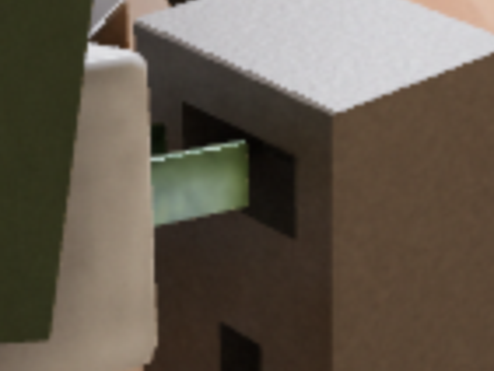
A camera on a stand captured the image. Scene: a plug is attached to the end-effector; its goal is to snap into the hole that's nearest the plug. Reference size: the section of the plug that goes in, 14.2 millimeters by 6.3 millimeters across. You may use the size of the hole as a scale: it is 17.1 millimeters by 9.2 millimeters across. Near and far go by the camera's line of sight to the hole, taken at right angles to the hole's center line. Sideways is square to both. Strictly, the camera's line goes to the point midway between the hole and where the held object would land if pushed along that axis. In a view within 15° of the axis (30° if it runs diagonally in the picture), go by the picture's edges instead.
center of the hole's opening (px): [237, 169]
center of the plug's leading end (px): [203, 163]
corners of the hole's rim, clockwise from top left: [181, 100], [295, 156], [296, 241], [183, 181]
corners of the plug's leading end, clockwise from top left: [158, 121], [248, 142], [250, 206], [160, 183]
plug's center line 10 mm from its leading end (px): [123, 178]
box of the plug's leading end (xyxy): [158, 121, 250, 206]
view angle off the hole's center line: 53.8 degrees
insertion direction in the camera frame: [0.81, -0.19, 0.55]
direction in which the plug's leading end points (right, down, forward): [0.83, -0.05, 0.56]
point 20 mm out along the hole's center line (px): [80, 230]
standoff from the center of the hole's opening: 4.3 mm
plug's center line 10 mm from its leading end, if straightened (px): [125, 193]
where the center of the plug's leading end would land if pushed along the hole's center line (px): [236, 150]
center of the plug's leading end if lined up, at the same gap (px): [205, 182]
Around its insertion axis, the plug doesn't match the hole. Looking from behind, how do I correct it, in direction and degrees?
Clockwise by 11.5°
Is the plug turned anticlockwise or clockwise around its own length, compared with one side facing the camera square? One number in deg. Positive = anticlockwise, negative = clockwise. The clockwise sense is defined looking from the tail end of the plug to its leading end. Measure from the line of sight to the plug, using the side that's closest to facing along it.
-15.4
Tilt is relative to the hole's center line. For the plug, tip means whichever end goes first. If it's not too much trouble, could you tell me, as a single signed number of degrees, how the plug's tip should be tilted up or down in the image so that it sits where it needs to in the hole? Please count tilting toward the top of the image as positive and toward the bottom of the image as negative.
+8.0°
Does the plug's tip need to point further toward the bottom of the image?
No
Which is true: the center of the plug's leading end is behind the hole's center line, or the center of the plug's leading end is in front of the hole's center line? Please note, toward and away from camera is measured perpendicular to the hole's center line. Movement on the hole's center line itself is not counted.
in front
